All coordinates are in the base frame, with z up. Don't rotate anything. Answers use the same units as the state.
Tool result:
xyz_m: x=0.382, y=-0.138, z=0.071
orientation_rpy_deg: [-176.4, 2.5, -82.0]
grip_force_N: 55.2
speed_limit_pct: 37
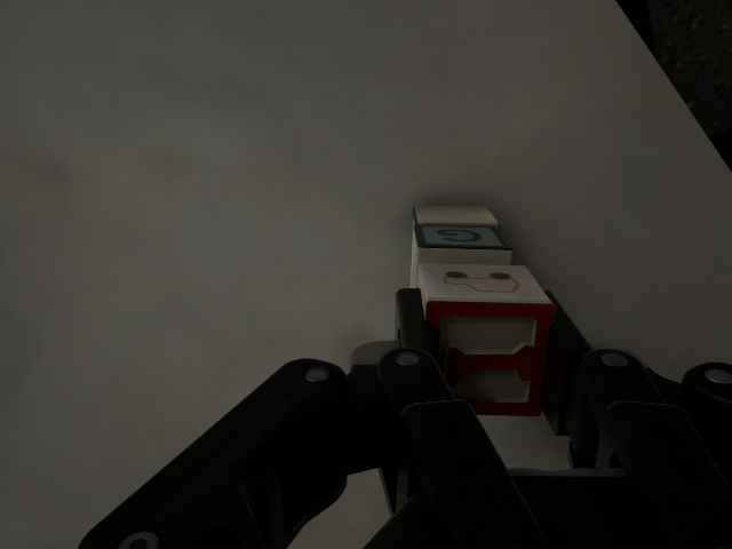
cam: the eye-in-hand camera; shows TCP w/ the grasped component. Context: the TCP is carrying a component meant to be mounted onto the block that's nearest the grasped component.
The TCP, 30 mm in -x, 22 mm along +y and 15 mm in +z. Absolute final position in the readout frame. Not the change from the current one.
x=0.352, y=-0.116, z=0.086
